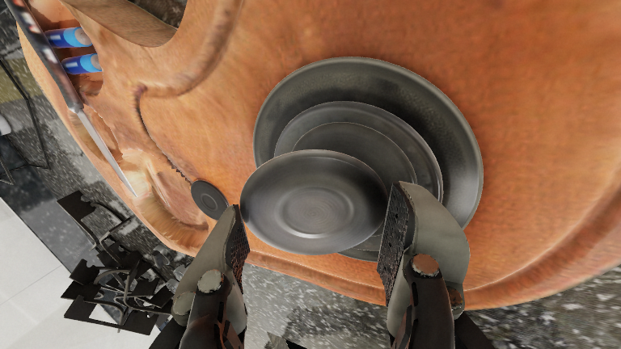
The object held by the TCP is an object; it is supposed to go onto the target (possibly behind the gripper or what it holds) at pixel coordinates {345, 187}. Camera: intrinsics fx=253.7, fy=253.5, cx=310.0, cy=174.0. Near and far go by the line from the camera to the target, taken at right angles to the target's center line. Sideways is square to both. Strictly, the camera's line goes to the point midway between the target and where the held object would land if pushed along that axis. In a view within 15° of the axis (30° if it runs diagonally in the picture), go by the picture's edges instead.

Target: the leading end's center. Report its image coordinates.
[313, 209]
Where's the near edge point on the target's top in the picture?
[379, 136]
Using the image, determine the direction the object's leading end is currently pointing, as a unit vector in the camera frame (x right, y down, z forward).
[0.00, -0.63, 0.78]
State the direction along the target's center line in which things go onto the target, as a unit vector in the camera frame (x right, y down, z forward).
[0.42, -0.50, 0.75]
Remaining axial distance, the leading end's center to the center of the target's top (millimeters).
22 mm
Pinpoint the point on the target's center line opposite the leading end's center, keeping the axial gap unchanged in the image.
[331, 210]
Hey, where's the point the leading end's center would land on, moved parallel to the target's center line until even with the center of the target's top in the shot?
[328, 187]
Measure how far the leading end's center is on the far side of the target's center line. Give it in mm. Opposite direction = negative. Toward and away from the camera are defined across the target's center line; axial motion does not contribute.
6
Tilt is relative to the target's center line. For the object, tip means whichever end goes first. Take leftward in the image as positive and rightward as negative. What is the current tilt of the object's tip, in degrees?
25°
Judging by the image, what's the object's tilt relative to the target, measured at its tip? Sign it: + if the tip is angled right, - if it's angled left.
-25°
